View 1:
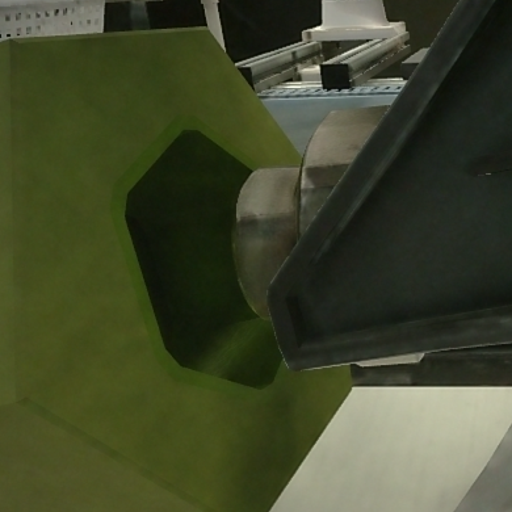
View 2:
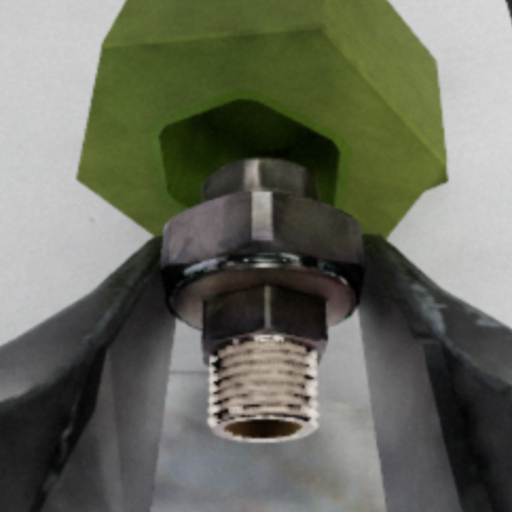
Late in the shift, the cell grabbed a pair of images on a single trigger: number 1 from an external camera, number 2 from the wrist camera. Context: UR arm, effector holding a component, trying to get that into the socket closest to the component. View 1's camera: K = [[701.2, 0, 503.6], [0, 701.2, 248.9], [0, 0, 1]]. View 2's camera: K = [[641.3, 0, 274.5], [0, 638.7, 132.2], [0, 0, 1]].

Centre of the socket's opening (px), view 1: (229, 260)
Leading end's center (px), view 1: (264, 248)
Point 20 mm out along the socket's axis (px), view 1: (334, 233)
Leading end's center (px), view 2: (262, 188)
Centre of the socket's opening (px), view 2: (249, 173)
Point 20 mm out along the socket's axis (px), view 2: (235, 241)
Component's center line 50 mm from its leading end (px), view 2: (263, 420)
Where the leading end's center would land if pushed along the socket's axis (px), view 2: (265, 173)
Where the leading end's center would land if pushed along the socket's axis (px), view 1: (241, 254)

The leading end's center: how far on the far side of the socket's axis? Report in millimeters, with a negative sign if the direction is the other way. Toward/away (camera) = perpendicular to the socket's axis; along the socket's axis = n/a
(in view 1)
3.8

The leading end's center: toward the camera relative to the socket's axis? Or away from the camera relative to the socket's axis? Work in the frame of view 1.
Away

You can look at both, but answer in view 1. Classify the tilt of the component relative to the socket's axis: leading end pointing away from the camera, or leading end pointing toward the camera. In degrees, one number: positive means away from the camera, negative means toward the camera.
-7.9

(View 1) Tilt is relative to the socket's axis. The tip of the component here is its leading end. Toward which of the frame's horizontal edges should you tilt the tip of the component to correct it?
Toward the bottom edge

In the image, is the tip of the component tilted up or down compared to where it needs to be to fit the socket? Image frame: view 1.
up

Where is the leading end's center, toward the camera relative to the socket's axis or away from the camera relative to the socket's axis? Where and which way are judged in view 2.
Toward

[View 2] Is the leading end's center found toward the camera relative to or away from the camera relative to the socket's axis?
Toward
